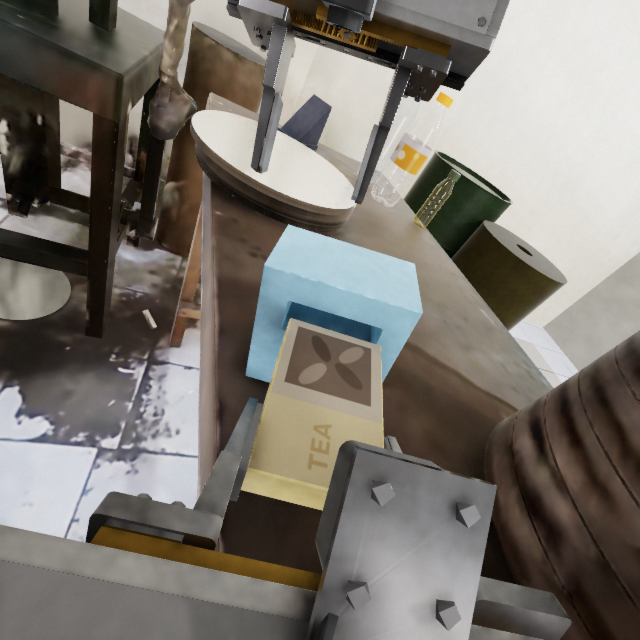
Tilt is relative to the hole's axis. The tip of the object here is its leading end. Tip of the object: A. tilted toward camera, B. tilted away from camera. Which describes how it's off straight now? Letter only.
A

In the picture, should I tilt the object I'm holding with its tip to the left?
No

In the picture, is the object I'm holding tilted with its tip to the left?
Yes

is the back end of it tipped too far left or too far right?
right

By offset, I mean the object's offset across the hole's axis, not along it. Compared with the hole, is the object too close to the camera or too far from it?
Too far

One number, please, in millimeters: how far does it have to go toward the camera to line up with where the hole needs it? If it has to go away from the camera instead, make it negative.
+4 mm

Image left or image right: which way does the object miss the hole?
Image right

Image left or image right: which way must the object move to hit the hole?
Image left

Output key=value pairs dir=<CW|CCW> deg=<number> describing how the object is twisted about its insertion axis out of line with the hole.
dir=CW deg=3

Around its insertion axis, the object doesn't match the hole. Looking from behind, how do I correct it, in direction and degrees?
Counter-clockwise by 3°

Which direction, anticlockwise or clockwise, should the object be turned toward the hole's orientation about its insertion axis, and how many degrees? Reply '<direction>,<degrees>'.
anticlockwise,3
